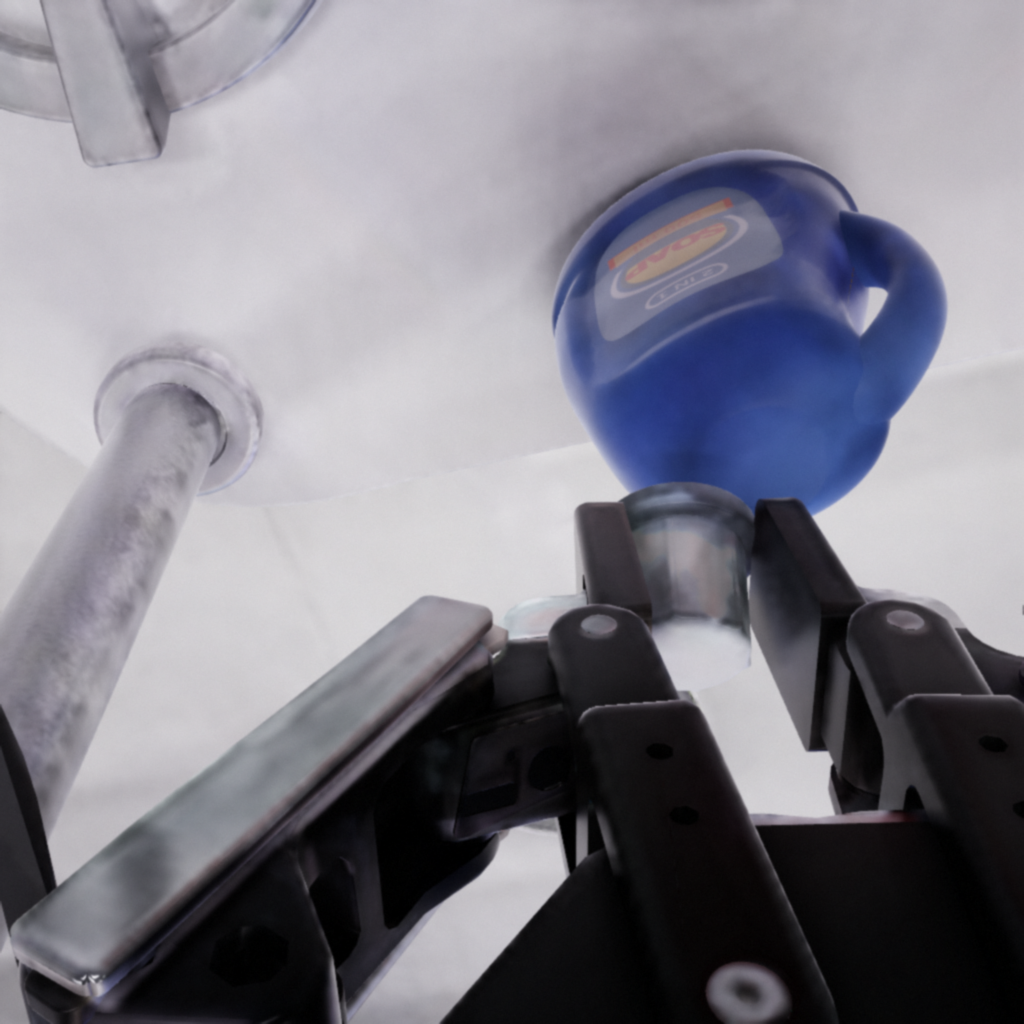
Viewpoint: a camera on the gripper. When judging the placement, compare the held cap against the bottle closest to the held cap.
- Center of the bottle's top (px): [765, 466]
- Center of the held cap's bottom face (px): [676, 535]
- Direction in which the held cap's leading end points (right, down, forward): [0.04, -0.74, 0.67]
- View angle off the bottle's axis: 32°
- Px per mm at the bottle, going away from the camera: 5.0
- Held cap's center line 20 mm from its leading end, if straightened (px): [693, 610]
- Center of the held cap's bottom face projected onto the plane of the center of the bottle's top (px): [667, 494]
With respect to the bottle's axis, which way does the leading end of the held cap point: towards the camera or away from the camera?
Towards
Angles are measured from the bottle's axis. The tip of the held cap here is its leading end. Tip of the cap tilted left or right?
Right
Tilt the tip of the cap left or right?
Left
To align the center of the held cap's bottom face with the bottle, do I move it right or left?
Right
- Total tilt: 15°
